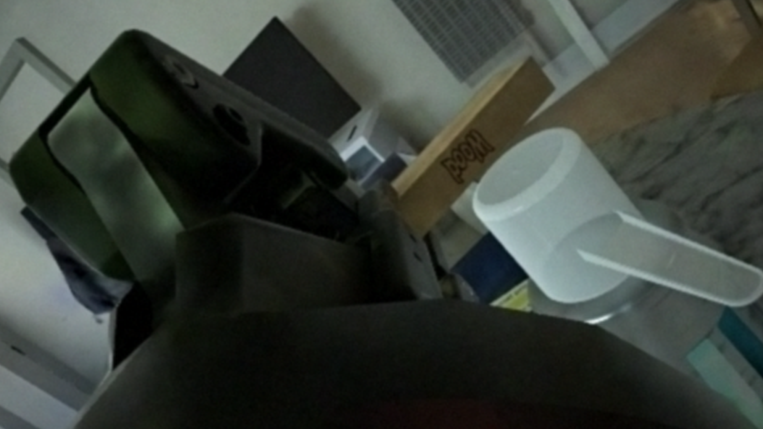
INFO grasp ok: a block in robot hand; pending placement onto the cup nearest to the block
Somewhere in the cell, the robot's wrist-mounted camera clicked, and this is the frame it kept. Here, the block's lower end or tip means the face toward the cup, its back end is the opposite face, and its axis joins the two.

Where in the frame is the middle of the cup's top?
(518, 167)
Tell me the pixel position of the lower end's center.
(471, 167)
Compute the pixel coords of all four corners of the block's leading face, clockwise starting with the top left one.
(517, 102), (557, 88), (414, 248), (389, 243)
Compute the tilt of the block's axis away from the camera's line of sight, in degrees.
74
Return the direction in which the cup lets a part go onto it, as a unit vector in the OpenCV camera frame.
[0.67, 0.66, 0.35]
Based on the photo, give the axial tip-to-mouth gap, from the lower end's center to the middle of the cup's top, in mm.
12.3
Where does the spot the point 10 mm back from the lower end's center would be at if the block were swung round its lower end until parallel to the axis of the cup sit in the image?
(453, 147)
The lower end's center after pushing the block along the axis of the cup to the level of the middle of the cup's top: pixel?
(492, 192)
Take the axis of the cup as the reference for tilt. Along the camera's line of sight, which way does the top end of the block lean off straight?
Away from the camera
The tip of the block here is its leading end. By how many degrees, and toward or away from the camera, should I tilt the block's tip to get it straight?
4 degrees, away from the camera.
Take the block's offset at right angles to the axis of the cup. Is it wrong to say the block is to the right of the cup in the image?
Yes
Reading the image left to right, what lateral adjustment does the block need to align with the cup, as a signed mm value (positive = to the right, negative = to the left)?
+12.4 mm
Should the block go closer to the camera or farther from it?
Farther
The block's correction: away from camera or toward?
Away from the camera.
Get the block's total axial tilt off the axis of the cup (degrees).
4
